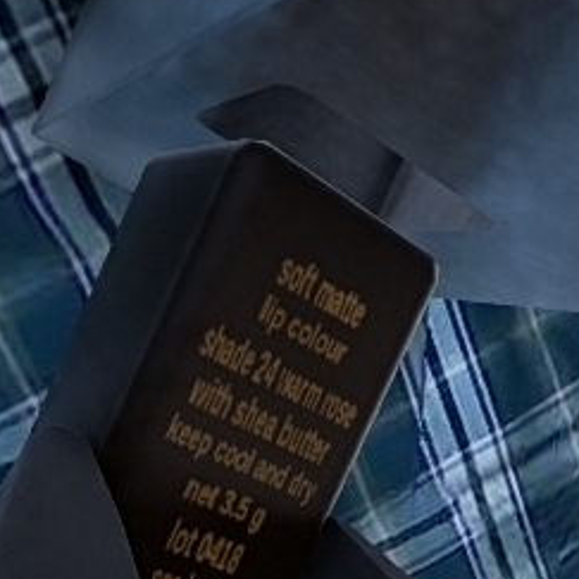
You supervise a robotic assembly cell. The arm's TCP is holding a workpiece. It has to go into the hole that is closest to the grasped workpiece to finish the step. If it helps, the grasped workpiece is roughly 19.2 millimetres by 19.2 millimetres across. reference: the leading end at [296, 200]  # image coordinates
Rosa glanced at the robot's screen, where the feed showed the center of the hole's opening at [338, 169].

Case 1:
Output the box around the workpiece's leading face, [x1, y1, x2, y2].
[149, 125, 455, 261]

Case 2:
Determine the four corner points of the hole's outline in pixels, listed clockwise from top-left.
[187, 115], [289, 79], [509, 230], [372, 232]

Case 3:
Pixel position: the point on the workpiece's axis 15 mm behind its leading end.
[216, 378]

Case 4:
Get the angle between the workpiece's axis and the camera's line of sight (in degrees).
76

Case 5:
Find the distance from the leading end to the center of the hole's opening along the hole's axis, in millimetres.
4

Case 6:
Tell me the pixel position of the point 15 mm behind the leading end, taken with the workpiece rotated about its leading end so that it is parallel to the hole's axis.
[214, 377]

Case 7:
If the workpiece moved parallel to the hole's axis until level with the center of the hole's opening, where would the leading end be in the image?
[316, 157]

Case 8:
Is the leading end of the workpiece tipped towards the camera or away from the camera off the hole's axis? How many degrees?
1° away

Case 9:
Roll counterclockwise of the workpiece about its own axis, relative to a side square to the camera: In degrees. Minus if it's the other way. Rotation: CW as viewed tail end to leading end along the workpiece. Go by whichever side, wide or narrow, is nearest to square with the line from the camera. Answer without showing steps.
-27

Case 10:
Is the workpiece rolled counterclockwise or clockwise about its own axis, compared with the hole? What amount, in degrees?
5° clockwise
